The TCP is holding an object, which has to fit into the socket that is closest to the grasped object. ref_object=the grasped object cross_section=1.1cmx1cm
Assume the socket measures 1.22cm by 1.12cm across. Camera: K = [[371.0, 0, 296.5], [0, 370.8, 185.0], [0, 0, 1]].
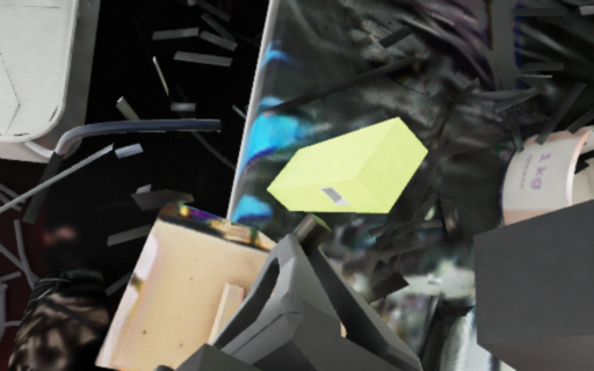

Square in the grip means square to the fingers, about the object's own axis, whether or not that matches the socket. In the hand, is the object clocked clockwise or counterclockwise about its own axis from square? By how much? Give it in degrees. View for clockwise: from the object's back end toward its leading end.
Clockwise, 14°
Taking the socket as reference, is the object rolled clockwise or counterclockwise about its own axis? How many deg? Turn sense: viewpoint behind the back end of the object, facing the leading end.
Clockwise, 17°
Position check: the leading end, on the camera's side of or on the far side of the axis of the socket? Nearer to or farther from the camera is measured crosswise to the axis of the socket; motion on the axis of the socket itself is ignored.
Camera's side
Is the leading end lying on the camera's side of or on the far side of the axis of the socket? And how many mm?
Camera's side, 3 mm
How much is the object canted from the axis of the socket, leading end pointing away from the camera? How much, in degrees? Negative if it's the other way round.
-27
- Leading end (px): (320, 221)
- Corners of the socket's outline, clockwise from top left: (321, 188), (332, 187), (348, 203), (336, 204)
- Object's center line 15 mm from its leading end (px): (301, 244)
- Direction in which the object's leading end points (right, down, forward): [0.62, -0.77, -0.16]
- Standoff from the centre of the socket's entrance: 16 mm
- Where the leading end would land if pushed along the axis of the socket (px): (338, 196)
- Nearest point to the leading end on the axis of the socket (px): (316, 220)
